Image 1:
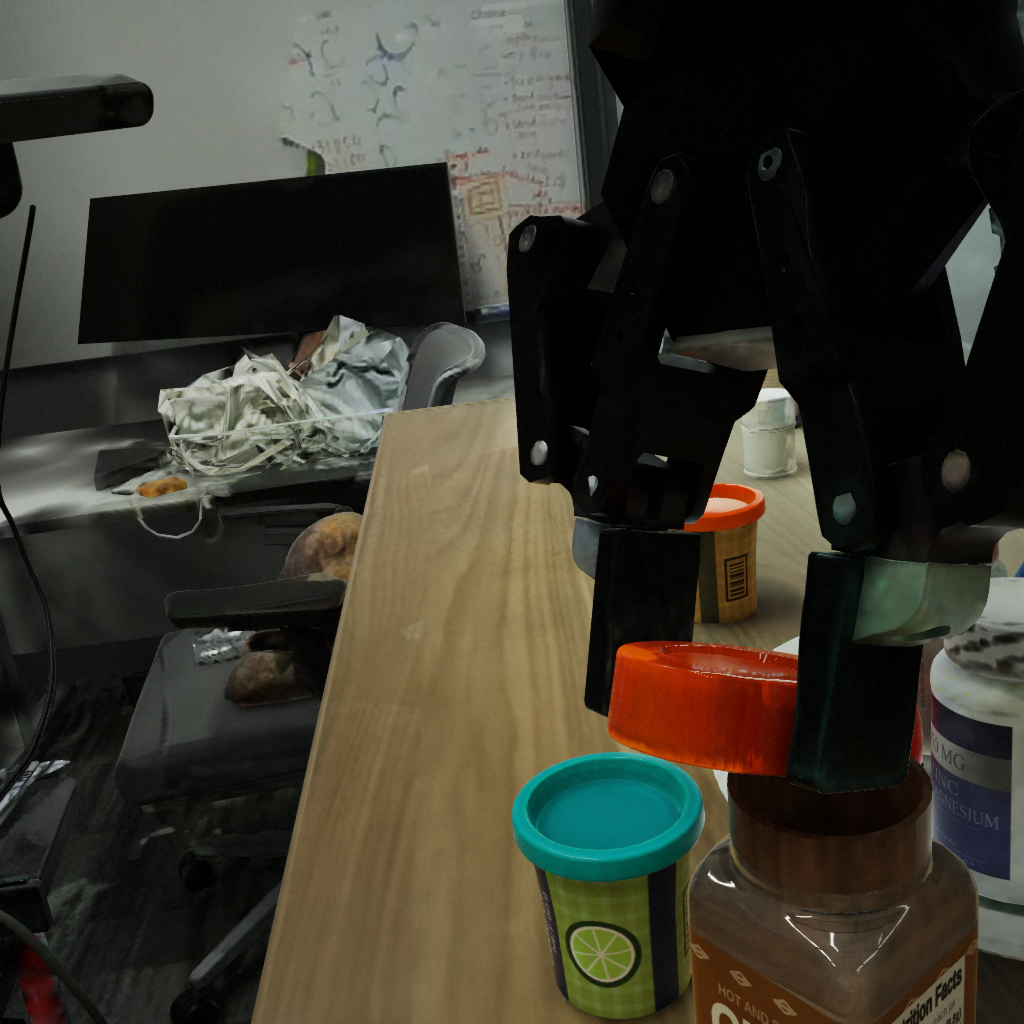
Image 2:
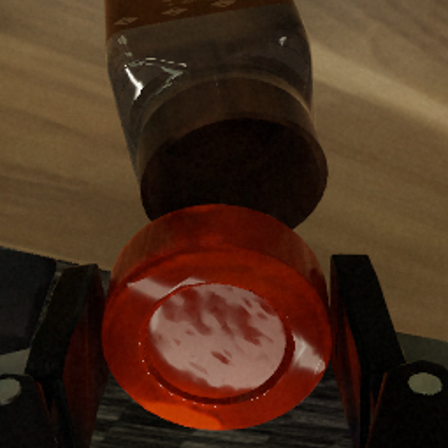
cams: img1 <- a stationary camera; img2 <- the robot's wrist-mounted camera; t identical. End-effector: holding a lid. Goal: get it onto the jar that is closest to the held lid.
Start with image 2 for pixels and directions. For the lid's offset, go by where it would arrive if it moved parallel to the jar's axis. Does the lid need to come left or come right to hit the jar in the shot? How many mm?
Right, 7.9 mm

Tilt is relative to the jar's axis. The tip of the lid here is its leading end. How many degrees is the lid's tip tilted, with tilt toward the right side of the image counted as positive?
6°

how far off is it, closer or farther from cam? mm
farther, 17.8 mm

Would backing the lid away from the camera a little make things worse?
Yes

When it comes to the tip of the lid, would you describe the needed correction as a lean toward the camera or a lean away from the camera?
Toward

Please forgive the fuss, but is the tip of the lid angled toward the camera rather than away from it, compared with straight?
No
